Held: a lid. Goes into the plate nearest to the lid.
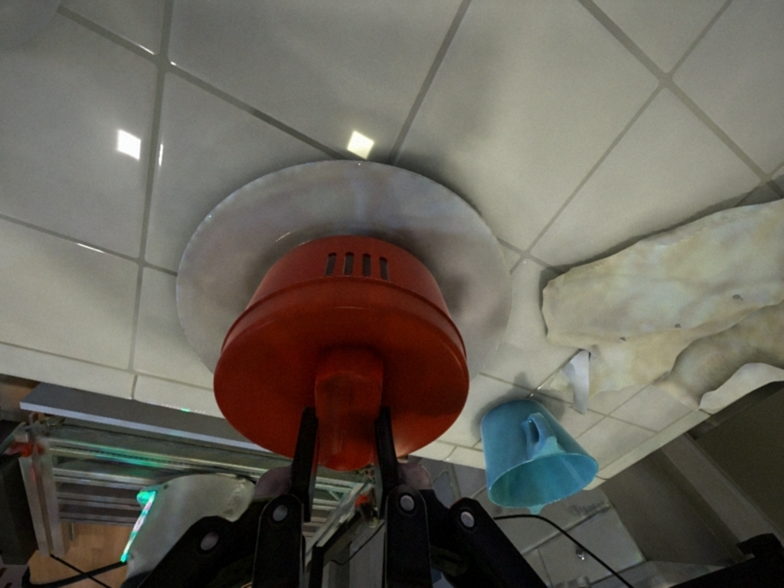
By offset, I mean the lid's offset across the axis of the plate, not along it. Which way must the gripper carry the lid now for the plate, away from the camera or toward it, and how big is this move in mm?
Away from the camera, 9.8 mm.

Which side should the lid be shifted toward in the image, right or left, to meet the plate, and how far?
Left, 1.6 mm

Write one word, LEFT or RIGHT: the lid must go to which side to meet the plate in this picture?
LEFT

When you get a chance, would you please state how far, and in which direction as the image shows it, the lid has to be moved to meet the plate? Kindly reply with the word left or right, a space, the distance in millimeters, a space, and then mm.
left 1.6 mm
